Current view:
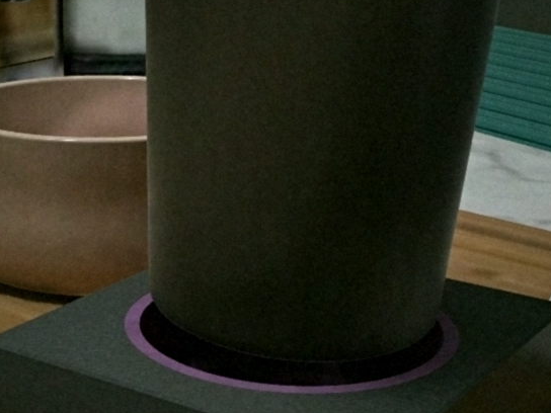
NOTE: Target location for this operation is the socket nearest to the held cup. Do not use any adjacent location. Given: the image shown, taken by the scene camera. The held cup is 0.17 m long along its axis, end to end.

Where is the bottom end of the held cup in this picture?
x=292, y=300
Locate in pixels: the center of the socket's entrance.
x=290, y=324
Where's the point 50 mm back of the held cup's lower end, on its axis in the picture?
x=308, y=107
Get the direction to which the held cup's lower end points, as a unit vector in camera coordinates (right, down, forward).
[-0.07, 0.93, 0.36]
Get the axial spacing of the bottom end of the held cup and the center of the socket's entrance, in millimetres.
4.2 mm
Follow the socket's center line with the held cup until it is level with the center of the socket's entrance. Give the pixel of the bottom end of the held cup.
x=291, y=316
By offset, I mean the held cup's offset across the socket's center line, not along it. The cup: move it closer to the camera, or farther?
Closer
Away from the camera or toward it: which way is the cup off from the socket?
away
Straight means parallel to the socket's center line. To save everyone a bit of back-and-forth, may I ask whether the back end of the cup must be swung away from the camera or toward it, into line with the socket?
Away
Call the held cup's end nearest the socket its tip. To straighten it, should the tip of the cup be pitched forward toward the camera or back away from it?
The tip should be pitched forward toward the camera.
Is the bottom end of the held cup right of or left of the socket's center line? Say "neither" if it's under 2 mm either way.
neither
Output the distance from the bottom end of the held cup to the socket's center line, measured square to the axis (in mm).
5.1 mm
